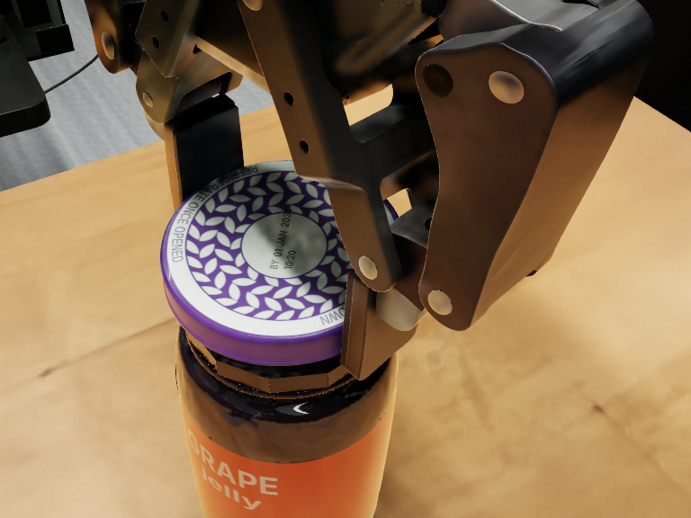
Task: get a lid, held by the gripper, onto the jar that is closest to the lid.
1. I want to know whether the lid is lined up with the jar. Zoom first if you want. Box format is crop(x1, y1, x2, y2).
crop(130, 40, 540, 450)
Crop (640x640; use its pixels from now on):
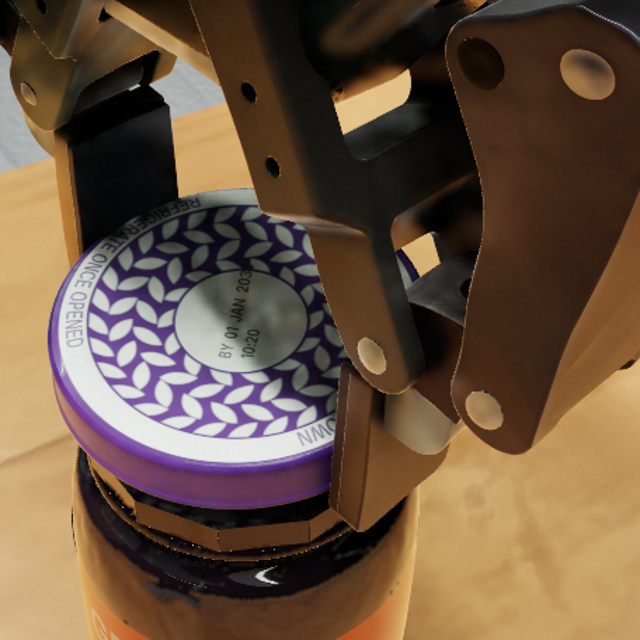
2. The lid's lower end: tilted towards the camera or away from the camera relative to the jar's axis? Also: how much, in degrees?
3 degrees away
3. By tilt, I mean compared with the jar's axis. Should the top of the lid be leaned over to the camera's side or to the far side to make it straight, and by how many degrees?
To the far side, 3 degrees.
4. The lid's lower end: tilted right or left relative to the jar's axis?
right
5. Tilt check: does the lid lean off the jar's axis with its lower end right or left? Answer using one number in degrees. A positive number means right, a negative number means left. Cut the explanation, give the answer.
2
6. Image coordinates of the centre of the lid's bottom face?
[244, 351]
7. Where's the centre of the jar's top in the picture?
[246, 395]
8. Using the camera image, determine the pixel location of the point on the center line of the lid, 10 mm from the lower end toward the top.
[240, 313]
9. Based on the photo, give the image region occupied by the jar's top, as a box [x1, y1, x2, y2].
[86, 286, 405, 529]
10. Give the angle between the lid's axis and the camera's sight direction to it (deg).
41
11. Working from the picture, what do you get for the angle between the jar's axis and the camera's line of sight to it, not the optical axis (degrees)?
41
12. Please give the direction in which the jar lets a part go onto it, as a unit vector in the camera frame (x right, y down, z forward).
[-0.05, 0.69, 0.72]
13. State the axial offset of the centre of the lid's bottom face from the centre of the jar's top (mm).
13.2
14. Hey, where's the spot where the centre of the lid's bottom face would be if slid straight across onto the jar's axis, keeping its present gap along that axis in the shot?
[245, 347]
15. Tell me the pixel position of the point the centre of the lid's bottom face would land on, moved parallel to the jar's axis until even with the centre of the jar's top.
[244, 399]
